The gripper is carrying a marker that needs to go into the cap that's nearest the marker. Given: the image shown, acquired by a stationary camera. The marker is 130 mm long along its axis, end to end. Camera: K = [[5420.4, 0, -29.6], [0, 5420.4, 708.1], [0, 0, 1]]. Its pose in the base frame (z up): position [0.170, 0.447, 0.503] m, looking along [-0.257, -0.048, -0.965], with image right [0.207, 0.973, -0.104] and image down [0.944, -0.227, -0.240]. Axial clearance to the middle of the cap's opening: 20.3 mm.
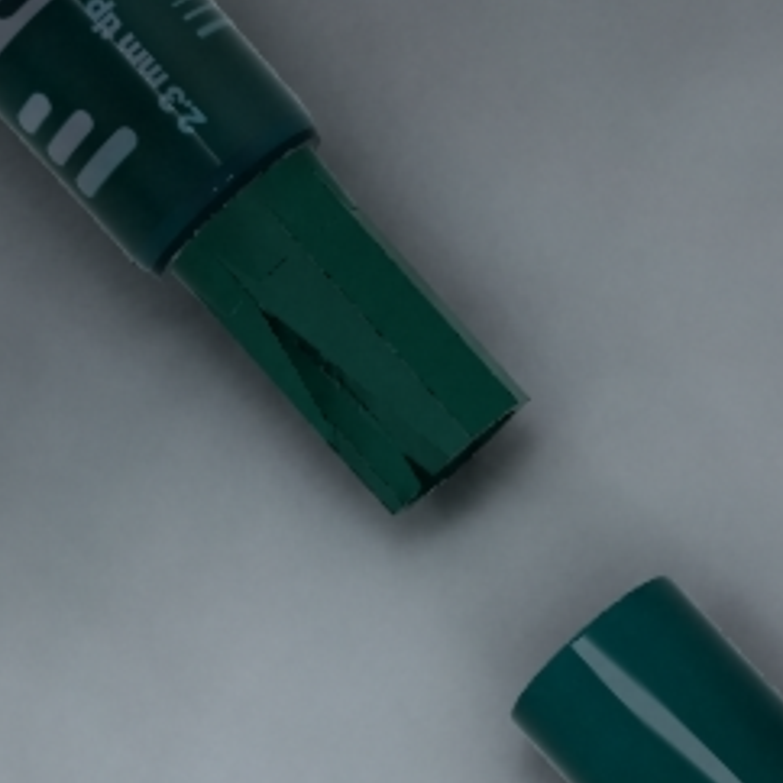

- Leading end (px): (461, 457)
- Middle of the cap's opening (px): (590, 647)
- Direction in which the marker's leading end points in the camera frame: [0.65, 0.75, -0.10]
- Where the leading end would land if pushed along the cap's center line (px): (622, 629)
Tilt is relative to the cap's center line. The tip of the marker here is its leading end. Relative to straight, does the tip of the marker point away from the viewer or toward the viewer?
away
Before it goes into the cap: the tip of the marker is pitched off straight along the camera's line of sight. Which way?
Away from the lens
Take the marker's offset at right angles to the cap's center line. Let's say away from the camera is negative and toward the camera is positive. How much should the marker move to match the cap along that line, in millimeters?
+3.6 mm
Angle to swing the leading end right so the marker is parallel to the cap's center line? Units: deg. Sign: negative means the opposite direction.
1
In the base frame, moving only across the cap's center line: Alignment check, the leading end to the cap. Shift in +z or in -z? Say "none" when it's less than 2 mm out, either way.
+z
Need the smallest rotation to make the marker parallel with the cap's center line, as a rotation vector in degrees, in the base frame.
[4, -8, 0]
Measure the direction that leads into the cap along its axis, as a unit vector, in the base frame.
[0.88, 0.48, 0.00]
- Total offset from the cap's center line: 0.0047 m
